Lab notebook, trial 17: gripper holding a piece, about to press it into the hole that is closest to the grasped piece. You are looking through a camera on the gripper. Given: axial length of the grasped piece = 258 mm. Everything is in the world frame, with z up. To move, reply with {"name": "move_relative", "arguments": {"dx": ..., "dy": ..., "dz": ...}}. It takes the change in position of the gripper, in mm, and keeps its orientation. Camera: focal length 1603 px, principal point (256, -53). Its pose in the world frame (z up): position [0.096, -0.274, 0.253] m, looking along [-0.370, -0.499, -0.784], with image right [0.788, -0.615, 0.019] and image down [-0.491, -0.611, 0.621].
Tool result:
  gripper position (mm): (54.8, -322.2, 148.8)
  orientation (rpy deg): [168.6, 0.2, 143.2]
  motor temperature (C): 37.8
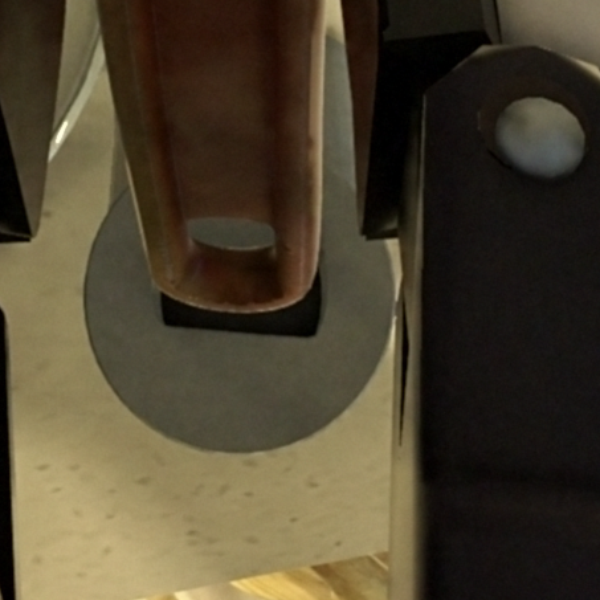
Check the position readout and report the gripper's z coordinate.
148.8

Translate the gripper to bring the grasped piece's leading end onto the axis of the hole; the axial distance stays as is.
{"name": "move_relative", "arguments": {"dx": 1.0, "dy": 0.9, "dz": -1.9}}

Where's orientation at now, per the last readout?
[168.6, 0.2, 143.2]
